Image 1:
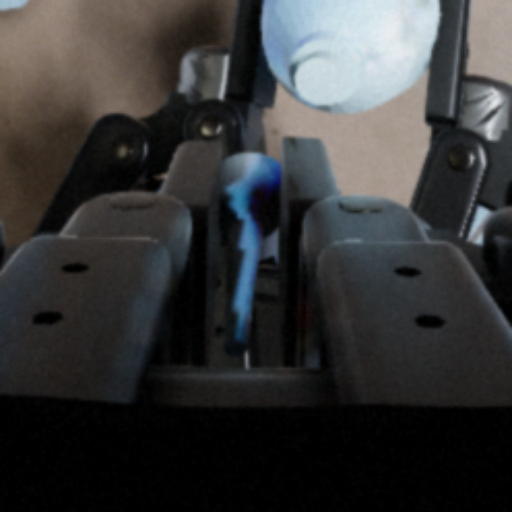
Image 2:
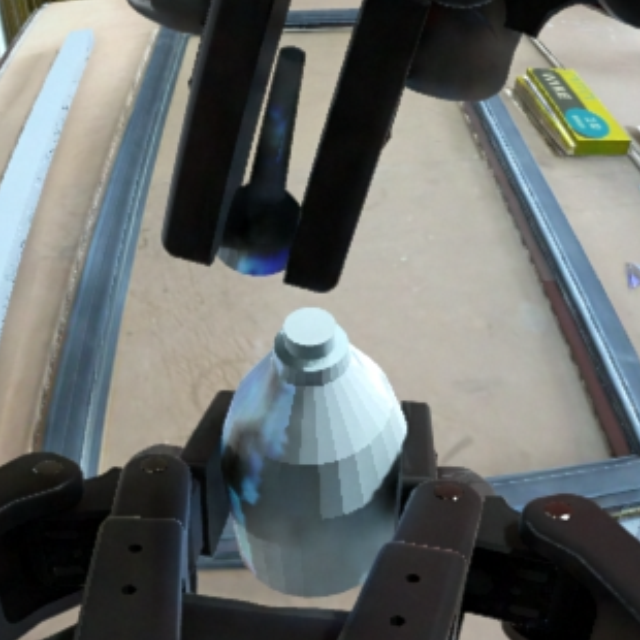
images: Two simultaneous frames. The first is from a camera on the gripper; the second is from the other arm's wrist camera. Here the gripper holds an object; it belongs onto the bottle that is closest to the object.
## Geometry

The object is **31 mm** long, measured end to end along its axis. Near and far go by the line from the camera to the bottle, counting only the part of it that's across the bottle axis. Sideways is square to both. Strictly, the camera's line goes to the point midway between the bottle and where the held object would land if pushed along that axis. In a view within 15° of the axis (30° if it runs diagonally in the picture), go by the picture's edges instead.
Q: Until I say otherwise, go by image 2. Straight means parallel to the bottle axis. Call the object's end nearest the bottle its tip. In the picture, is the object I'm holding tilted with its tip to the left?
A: Yes

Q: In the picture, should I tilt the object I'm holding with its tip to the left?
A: No

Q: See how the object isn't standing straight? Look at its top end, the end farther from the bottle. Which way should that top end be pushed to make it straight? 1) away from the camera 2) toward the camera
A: 1

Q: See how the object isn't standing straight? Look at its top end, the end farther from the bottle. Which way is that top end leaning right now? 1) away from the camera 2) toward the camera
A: 2

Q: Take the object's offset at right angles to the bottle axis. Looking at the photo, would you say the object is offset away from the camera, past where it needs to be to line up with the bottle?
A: No

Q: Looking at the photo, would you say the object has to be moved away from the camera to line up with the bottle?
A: Yes

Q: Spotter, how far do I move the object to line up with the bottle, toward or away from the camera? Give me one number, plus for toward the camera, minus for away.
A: -6.9 mm

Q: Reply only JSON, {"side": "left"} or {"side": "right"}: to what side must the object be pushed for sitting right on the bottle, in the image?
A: {"side": "right"}

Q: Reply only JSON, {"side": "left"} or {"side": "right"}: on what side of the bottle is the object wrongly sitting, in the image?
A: {"side": "left"}

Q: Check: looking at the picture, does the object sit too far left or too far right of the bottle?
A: Too far left
